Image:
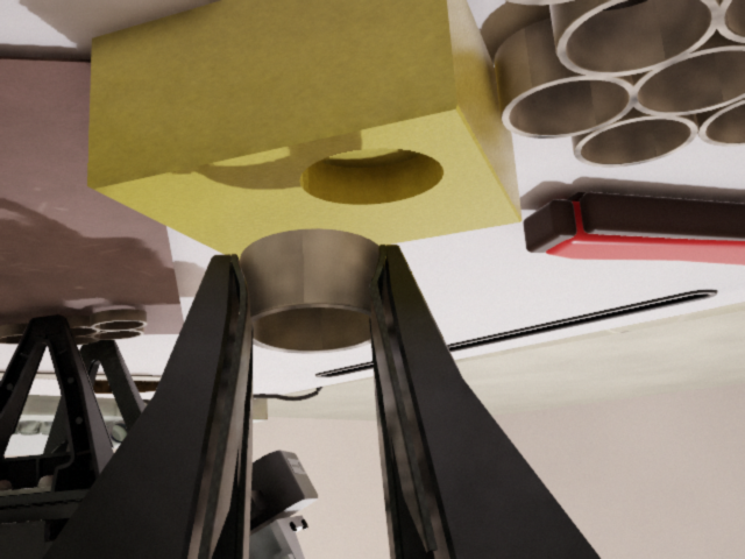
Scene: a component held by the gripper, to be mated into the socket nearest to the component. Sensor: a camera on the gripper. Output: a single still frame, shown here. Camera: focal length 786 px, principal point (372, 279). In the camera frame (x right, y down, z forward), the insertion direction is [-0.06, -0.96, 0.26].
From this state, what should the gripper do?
Swing the component's tail end 8° away from the camera, pivoting on its leading end. Move the component 11.4 mm right. Then guide it straight in.
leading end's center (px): (312, 261)
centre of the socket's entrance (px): (371, 179)
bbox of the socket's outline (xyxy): [299, 148, 443, 204]
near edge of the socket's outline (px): (373, 148)
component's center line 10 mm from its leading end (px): (314, 314)
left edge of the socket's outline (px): (299, 182)
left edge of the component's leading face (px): (240, 264)
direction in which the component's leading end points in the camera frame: [-0.05, -0.92, 0.39]
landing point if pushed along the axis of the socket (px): (309, 182)
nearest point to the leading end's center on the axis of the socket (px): (377, 257)
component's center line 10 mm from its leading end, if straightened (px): (315, 316)
